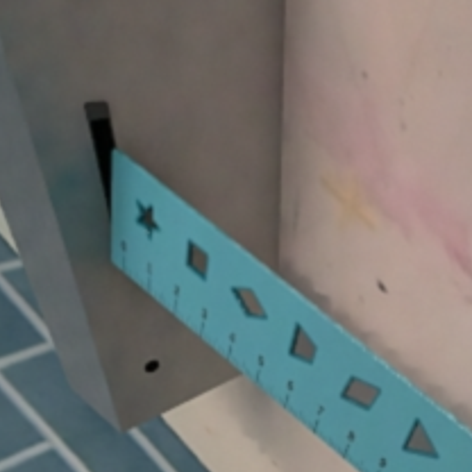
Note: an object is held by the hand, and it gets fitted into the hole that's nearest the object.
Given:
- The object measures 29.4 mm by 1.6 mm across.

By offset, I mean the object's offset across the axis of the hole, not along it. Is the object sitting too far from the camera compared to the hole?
Yes
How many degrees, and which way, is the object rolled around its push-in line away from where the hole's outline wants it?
11.7° clockwise.
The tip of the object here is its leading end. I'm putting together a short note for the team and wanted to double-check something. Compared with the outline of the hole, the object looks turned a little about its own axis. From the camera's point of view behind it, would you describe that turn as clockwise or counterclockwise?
Clockwise
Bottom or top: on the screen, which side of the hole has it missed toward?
bottom
